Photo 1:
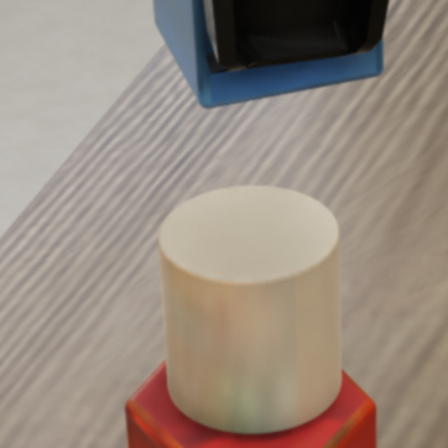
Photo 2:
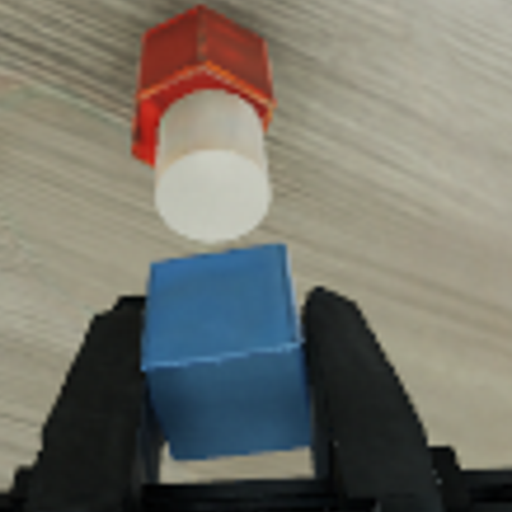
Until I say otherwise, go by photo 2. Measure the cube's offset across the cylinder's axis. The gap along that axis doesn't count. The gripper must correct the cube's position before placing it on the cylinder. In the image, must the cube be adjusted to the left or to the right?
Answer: To the left
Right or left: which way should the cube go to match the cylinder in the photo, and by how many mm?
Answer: Left, 2.4 mm
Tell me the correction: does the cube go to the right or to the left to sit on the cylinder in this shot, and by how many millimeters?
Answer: To the left, 2.4 millimeters
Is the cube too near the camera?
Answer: No
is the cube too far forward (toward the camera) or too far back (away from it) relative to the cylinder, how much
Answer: too far back, 4.2 mm
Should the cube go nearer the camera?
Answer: Yes
